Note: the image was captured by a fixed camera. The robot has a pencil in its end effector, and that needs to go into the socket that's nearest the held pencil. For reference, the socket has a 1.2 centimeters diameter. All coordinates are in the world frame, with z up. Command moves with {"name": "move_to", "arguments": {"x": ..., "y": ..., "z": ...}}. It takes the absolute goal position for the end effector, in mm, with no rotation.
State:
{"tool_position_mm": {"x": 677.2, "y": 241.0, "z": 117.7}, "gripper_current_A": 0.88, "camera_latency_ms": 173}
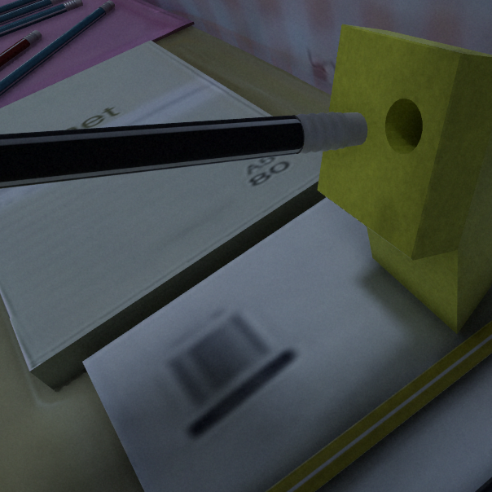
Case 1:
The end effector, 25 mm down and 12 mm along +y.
{"name": "move_to", "arguments": {"x": 677.2, "y": 253.0, "z": 92.7}}
